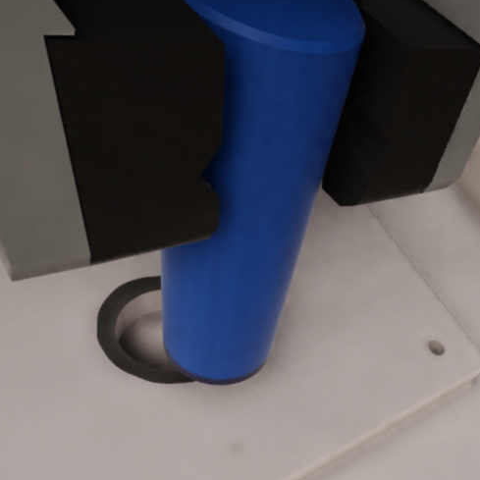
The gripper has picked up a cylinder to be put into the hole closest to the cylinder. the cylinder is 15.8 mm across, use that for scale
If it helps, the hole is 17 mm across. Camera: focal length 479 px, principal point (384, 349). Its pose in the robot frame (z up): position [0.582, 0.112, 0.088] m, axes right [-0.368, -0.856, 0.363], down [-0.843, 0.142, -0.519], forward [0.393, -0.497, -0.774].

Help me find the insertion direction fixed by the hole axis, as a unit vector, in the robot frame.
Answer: [0.00, 0.00, -1.00]
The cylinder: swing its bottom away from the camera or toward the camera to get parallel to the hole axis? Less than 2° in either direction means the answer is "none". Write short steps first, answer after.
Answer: If it were straight, the cylinder would be seen about 33° from end-on
It's seen about 33° from end-on
Its back end leans 33 - 33 = 0°
=> none
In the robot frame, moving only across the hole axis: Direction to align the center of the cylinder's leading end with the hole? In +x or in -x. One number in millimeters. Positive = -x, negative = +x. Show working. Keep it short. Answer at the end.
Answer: Move right ≈ -7.2 mm, along [-0.28, -0.96, 0.00]
Move away from the camera ≈ 7.1 mm, along [0.96, -0.28, 0.00]
x: -7.2 × -0.28 + 7.1 × 0.96 = 8.8 mm
=> -8.8
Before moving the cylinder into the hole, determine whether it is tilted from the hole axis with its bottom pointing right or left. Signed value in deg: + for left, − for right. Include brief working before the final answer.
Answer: Bottom at (219, 341)
30 mm back along its center line: (239, 187)
If it were straight, that would be at (246, 191)
The difference has a component of 6.8 px left
At about 9.98 px/mm, that's 6.8 / 9.98 = 0.7 mm
Its back end leans asin(0.7 / 30) = 1° that way, so its bottom points right
=> -1
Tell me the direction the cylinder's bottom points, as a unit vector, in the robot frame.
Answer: [-0.02, -0.02, -1.00]
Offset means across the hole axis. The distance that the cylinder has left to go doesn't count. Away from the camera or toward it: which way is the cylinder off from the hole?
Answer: toward
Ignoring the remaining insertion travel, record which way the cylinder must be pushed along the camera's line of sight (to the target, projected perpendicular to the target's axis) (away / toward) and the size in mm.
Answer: Away, 7.1 mm
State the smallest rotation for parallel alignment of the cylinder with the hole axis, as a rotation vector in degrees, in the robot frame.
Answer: [1, -1, 0]
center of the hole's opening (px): (172, 326)
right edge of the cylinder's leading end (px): (271, 346)
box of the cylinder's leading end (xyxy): [162, 300, 270, 386]
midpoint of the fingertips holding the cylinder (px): (247, 196)
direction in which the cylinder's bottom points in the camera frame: [-0.34, 0.53, 0.78]
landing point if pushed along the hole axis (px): (214, 366)
